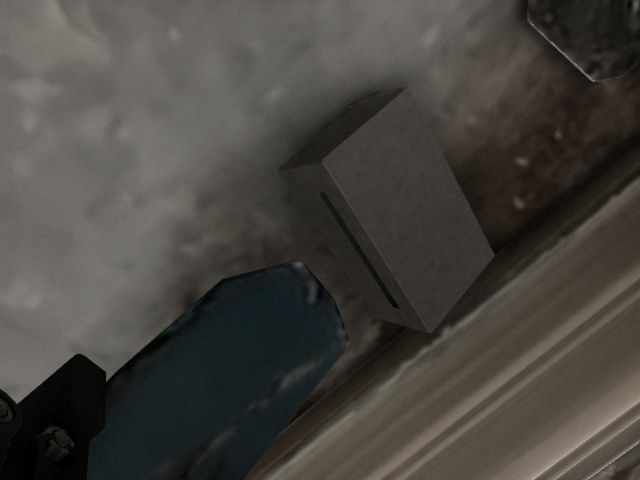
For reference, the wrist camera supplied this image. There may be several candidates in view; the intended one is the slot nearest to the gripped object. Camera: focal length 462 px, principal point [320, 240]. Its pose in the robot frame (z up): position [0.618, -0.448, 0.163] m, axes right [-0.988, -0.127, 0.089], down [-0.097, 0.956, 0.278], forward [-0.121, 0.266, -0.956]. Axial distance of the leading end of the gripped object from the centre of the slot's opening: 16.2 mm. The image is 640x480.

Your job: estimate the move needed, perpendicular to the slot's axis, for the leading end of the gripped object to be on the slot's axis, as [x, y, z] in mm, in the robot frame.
[0.1, 4.0, -4.9]

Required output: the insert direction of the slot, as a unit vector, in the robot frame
[-0.65, -0.59, -0.48]

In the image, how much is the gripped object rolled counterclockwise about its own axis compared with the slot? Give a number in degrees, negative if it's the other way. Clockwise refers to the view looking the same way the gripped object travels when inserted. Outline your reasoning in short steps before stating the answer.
Across its leading end, its midline runs from [303, 256] to [344, 314]
Matched to the slot, that would run from [300, 254] to [348, 317]
So it's rolled about 10° clockwise
=> -10

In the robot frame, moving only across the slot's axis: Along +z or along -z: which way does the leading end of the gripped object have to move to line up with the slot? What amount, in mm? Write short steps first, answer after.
Move right ≈ 0.5 mm, along [-0.76, 0.56, 0.34]
Move farther from the camera ≈ 6.3 mm, along [0.07, 0.59, -0.81]
z: 0.5 × 0.34 + 6.3 × -0.81 = -4.9 mm
=> 4.9 mm -z

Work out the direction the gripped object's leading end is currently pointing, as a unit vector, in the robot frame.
[-0.65, -0.64, -0.41]

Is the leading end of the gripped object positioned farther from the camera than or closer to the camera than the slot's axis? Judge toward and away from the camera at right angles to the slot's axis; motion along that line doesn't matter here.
Closer

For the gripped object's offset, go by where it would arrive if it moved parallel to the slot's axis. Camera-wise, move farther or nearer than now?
Farther

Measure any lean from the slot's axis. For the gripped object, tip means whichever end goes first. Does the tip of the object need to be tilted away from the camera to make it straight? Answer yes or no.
yes

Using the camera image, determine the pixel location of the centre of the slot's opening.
[361, 253]

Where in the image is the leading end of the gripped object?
[325, 286]

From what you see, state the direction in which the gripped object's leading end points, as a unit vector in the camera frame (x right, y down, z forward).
[0.69, -0.66, 0.30]

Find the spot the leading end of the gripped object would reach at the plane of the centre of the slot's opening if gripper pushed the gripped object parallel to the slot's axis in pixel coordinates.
[367, 244]

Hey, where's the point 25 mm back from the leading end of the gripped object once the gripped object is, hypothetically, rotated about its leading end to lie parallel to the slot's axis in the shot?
[251, 361]

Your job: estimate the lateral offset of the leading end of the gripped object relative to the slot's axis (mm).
6.4
